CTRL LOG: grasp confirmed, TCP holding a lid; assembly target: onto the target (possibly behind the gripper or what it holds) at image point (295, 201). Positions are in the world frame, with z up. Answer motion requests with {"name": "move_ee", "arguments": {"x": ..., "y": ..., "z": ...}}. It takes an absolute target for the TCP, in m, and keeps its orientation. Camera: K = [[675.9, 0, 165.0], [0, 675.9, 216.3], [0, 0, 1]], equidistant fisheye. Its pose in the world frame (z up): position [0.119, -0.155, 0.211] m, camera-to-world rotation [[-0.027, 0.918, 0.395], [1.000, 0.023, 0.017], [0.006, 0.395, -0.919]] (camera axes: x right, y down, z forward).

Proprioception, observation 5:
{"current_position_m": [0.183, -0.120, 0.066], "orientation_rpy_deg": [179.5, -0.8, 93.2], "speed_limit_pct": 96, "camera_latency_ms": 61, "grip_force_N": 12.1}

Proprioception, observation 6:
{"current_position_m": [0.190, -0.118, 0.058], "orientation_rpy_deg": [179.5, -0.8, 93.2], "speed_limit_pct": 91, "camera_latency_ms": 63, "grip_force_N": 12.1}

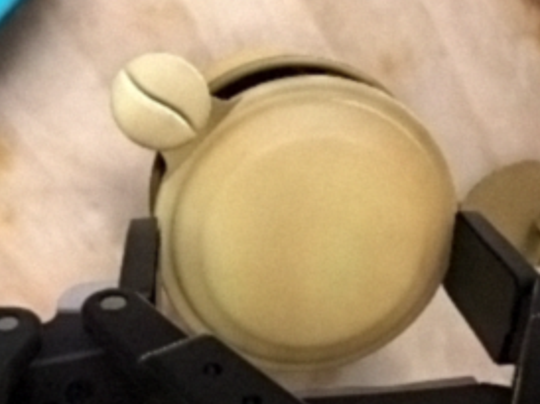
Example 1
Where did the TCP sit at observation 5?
[0.183, -0.120, 0.066]
